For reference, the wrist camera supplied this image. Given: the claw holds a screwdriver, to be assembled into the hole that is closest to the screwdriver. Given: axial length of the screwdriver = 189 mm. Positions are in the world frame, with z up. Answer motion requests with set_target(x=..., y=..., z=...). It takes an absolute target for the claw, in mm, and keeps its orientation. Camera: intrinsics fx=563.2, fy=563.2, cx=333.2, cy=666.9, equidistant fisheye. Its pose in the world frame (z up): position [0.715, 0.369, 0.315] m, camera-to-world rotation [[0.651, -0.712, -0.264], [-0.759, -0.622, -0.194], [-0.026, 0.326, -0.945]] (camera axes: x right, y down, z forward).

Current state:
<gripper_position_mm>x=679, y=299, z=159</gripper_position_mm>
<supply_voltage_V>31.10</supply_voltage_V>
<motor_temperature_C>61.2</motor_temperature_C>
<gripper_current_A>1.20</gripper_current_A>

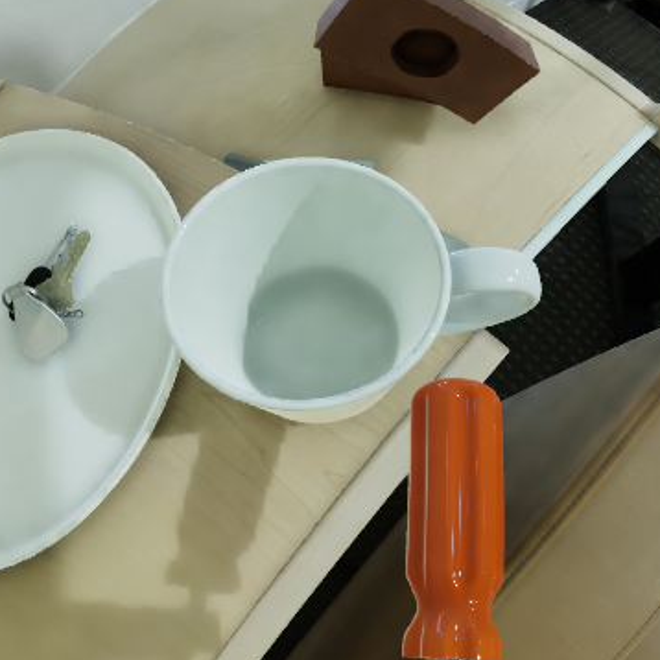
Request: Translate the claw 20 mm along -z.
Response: set_target(x=679, y=299, z=139)

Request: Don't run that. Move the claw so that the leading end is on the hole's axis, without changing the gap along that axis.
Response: set_target(x=679, y=304, z=167)
